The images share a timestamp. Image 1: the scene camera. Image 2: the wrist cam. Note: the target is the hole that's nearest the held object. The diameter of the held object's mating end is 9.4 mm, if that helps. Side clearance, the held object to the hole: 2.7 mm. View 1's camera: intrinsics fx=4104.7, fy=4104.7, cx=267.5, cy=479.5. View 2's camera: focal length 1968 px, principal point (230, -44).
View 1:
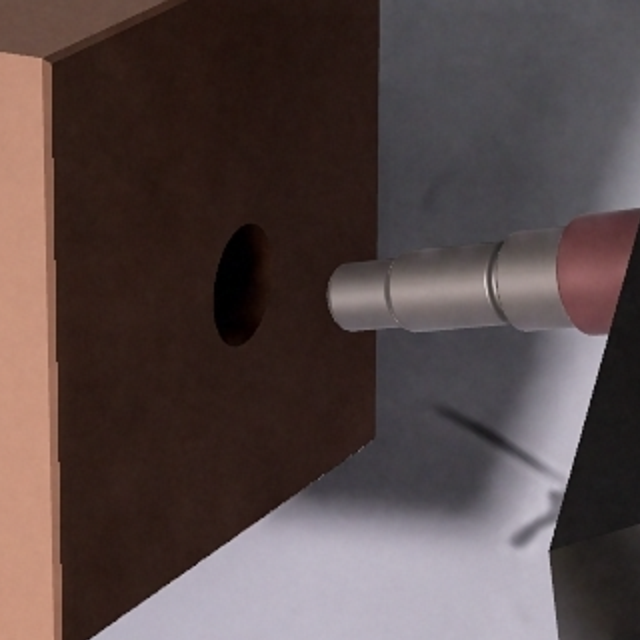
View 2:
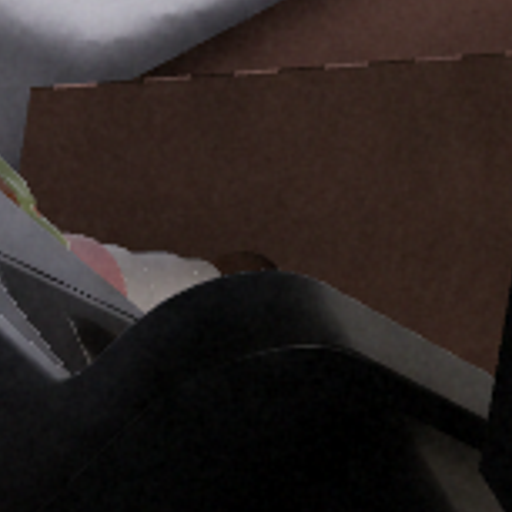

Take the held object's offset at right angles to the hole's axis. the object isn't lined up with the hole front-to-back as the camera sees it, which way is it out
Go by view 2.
forward, toward the camera

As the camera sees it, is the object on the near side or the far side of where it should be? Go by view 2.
the near side

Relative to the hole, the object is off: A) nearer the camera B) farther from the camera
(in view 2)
A

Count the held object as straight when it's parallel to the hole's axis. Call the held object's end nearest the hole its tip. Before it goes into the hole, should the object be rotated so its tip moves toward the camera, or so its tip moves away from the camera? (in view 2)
It should be rotated so its tip moves toward the camera.

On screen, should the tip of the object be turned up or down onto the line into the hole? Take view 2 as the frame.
down

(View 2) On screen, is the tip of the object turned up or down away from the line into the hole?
up

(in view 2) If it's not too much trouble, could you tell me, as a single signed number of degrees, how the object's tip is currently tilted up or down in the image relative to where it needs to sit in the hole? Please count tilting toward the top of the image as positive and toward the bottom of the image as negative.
+11.5°
